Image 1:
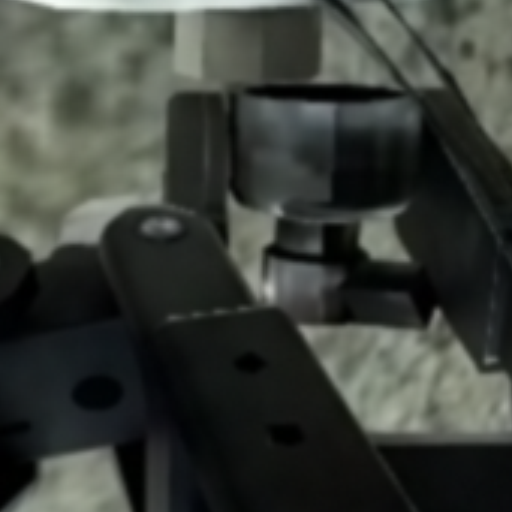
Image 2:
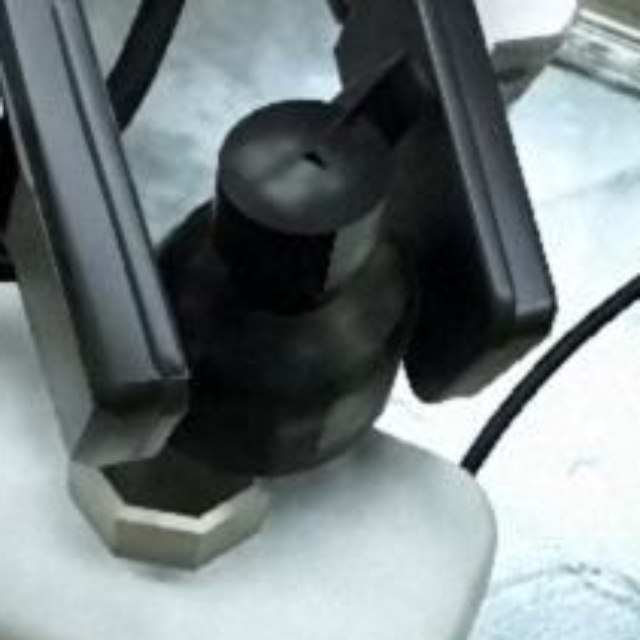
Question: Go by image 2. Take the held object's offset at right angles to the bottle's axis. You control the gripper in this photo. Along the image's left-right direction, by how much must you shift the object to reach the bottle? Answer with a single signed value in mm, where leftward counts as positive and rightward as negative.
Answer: +6.9 mm

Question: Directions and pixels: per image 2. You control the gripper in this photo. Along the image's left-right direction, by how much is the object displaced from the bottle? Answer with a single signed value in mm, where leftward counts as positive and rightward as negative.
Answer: -6.9 mm

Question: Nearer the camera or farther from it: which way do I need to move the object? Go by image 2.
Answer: Nearer the camera.

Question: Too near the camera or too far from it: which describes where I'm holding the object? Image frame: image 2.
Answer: Too far from it.
